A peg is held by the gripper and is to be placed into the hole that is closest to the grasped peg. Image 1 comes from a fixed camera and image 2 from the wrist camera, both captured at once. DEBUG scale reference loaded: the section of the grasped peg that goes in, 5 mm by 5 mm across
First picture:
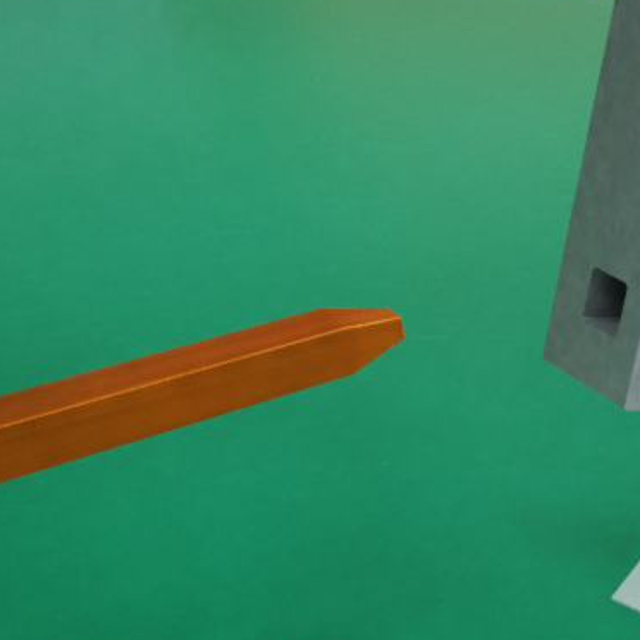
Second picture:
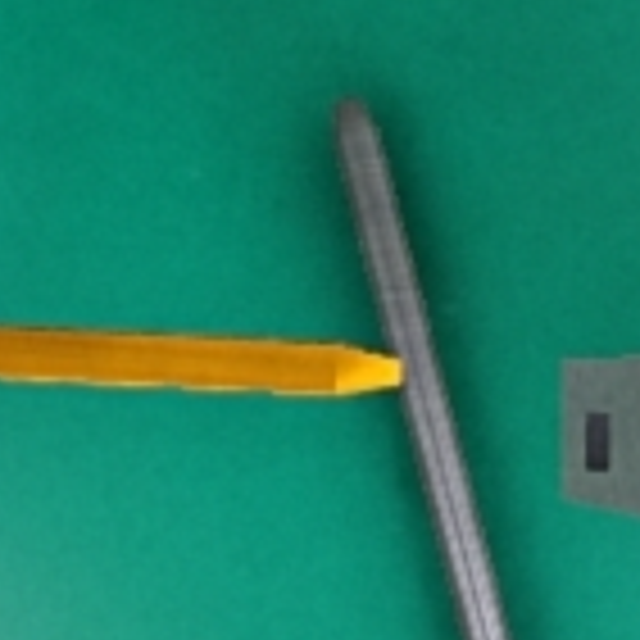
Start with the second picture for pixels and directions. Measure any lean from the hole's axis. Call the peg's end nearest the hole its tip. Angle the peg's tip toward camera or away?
away

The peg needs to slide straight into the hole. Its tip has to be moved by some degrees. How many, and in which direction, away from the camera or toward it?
19 degrees, away from the camera.

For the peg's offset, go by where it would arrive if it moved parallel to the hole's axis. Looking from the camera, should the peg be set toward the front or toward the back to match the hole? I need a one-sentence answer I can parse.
It should be set toward the front.

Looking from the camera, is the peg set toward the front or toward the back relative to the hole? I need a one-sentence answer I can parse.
It is set toward the back.

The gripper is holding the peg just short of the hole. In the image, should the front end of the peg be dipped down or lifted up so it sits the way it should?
up

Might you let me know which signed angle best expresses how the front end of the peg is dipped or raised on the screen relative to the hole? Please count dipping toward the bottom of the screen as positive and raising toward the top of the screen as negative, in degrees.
+4°

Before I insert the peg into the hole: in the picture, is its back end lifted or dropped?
Lifted

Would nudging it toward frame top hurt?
Yes

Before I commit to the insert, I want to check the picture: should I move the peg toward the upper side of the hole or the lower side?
Move it toward the lower side in the picture.
